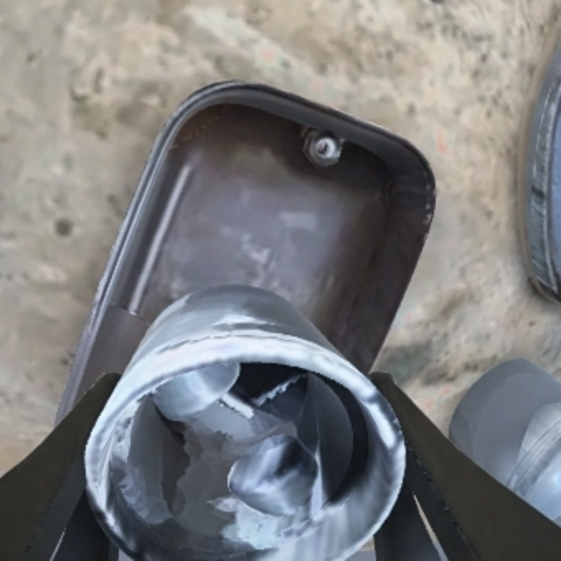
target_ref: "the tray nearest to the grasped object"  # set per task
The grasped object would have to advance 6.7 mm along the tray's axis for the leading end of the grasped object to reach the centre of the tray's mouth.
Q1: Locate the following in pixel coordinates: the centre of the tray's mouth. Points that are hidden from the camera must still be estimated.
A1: [226, 363]
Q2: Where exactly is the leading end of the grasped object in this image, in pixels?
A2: [228, 374]
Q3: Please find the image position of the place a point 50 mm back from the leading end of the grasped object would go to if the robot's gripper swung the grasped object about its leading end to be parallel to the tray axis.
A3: [248, 498]
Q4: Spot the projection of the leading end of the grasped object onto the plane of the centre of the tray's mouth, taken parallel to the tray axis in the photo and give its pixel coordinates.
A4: [226, 363]
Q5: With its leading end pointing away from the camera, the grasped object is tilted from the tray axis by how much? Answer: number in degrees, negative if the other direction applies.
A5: +11
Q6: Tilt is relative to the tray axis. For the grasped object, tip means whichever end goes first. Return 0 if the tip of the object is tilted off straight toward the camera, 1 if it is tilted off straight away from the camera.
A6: 1
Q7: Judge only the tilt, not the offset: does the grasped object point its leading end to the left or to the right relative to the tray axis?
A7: right
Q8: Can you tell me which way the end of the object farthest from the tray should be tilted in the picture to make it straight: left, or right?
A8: Right
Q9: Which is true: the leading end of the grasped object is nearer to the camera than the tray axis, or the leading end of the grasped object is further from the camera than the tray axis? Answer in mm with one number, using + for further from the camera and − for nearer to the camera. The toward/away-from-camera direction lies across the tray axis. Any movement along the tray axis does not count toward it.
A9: 0
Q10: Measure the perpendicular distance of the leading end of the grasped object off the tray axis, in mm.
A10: 0 mm
